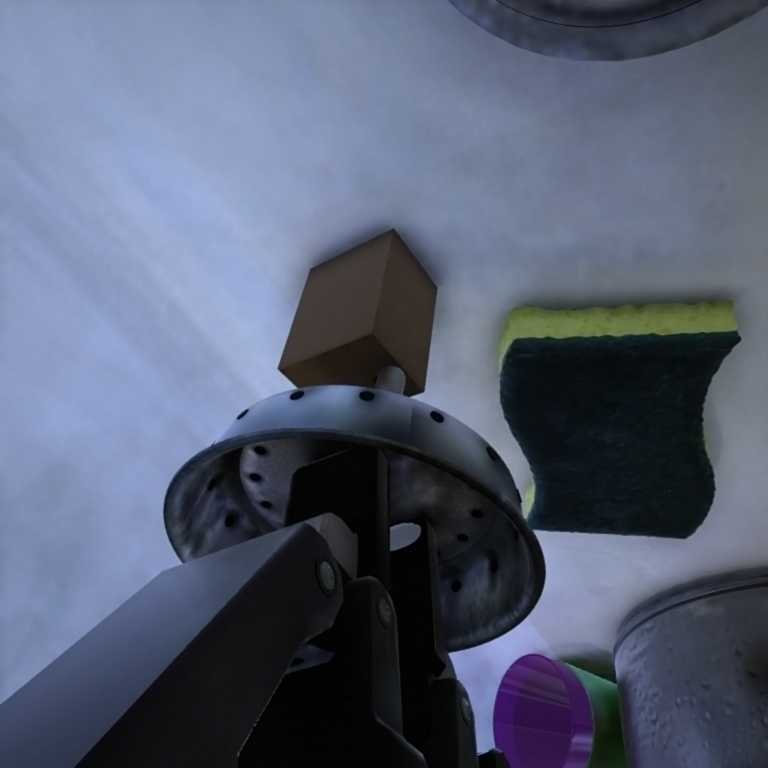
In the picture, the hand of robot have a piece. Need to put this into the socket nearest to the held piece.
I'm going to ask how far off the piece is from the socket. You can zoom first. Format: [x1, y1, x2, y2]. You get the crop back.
[310, 300, 500, 490]
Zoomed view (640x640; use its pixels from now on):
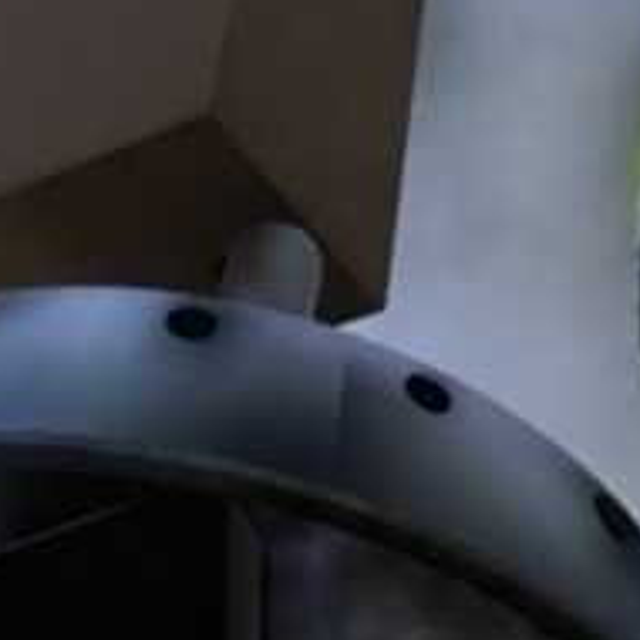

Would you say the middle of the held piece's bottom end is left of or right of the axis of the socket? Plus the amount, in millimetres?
1.1 mm right

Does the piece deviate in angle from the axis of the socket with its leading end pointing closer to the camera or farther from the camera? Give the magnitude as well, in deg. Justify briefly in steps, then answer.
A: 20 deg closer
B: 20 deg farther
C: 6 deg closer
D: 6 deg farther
If it were straight, the piece would be seen about 48° from end-on
It's seen about 42° from end-on
Its back end leans 48 - 42 = 6° closer to the camera, so its leading end points farther from the camera
Final answer: D

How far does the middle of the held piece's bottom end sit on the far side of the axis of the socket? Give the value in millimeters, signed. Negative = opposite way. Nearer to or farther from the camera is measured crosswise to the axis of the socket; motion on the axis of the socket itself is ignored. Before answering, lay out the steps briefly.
Leading end at [278, 250], socket at [258, 284]
Gap along the axis ≈ 3.2 mm
Pushed straight in, it lands at [282, 222]
Its miss has a component of 65.2 px closer to the camera
Scale that way ≈ 7.77 px/mm
Offset = 65.2 / 7.77 = 8.4 mm
Final answer: -8.4

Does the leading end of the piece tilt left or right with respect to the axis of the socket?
right

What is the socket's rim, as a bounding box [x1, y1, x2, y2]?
[208, 250, 309, 318]

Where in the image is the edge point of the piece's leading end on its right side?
[323, 260]

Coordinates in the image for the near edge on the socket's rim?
[264, 251]

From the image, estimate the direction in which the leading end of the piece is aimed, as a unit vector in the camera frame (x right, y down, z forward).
[0.16, -0.67, 0.73]

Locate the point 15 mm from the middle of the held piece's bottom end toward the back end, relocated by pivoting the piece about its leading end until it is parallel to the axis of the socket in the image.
[254, 389]
